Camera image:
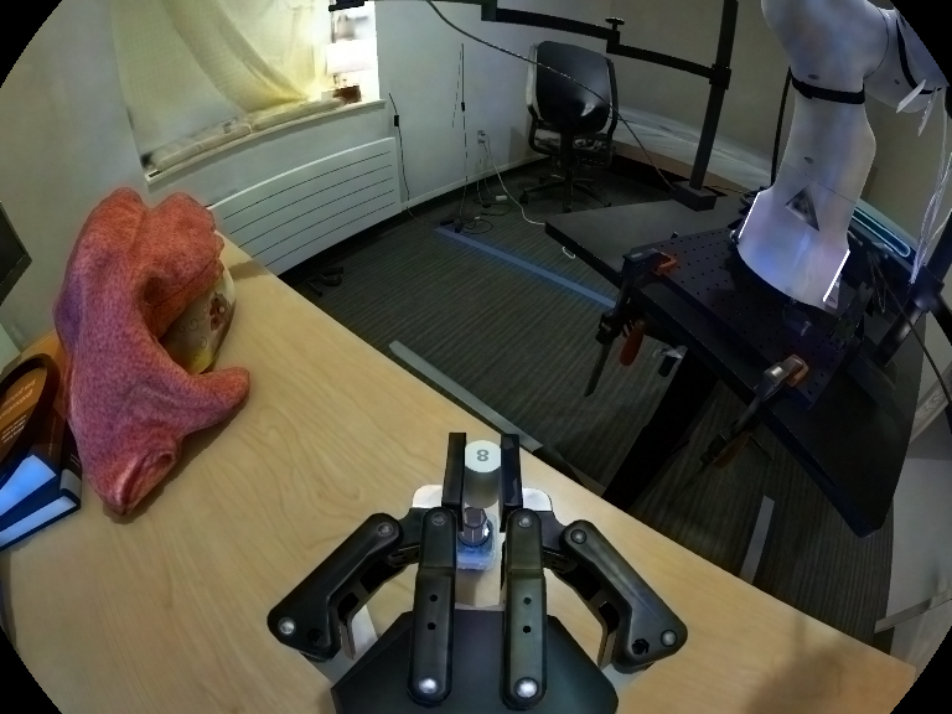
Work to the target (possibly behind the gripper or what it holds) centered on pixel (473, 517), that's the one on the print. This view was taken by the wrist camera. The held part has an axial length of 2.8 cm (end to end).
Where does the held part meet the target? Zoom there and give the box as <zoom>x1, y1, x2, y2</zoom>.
<zoom>400, 410, 540, 550</zoom>
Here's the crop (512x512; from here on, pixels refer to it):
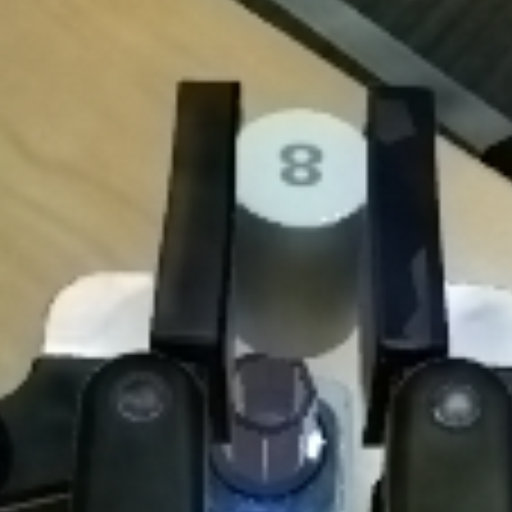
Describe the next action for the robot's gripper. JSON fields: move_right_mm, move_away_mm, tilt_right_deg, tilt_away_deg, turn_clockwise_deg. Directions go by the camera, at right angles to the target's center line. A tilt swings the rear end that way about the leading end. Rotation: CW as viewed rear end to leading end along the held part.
{"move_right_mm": -2.7, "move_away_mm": -3.5, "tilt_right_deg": 0, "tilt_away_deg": -10, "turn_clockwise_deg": 0}
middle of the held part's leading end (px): (292,301)
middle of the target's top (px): (267,390)
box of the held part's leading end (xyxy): [221, 244, 363, 360]
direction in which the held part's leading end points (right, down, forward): [-0.03, 0.81, 0.59]
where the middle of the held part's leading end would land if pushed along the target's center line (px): (288,368)
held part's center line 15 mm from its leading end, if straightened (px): (295,249)
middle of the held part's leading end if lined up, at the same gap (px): (269,325)
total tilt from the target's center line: 10°
